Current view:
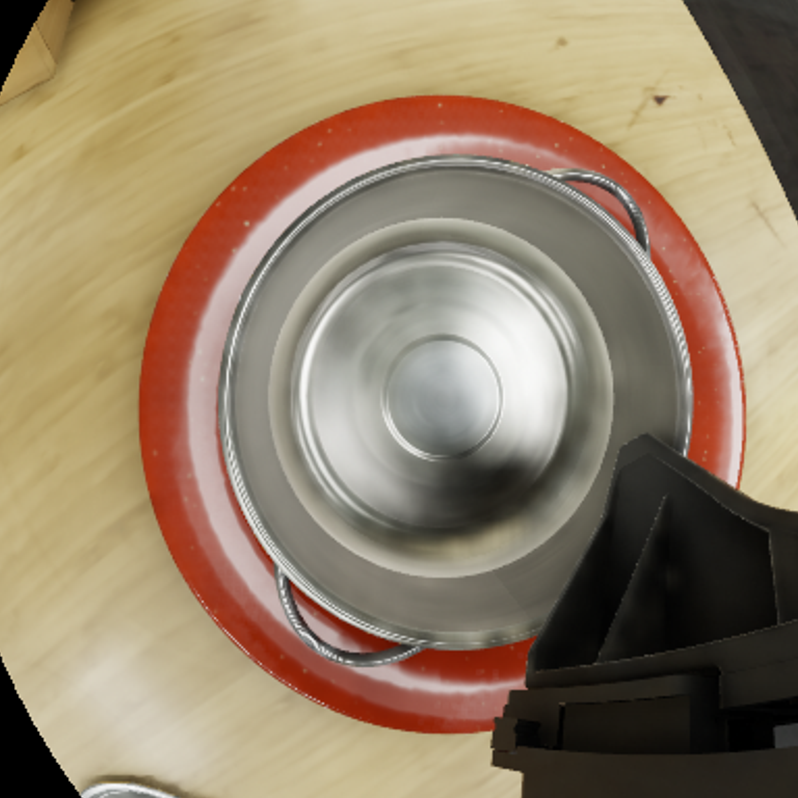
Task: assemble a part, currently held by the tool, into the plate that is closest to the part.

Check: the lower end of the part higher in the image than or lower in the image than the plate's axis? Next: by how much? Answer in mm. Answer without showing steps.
Higher, 5.4 mm

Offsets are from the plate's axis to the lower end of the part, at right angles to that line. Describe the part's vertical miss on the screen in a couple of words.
Too far up

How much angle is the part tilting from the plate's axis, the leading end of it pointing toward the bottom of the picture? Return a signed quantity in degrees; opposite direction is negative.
-5

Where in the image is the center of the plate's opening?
x=490, y=416

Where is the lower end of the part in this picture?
x=443, y=398

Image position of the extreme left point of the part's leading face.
x=296, y=390

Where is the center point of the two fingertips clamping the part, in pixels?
x=643, y=445

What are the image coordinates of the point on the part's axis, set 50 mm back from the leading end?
x=474, y=406

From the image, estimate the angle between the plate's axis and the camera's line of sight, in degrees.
16°

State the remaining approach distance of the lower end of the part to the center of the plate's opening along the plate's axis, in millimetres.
Can't tell exactly at this size: probably 0 to 11 mm. A closer look would settle it.

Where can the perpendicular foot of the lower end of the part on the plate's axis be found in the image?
x=496, y=416

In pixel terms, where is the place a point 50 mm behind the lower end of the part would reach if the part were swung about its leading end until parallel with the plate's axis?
x=482, y=390

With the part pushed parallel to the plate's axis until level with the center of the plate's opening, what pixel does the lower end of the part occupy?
x=439, y=398
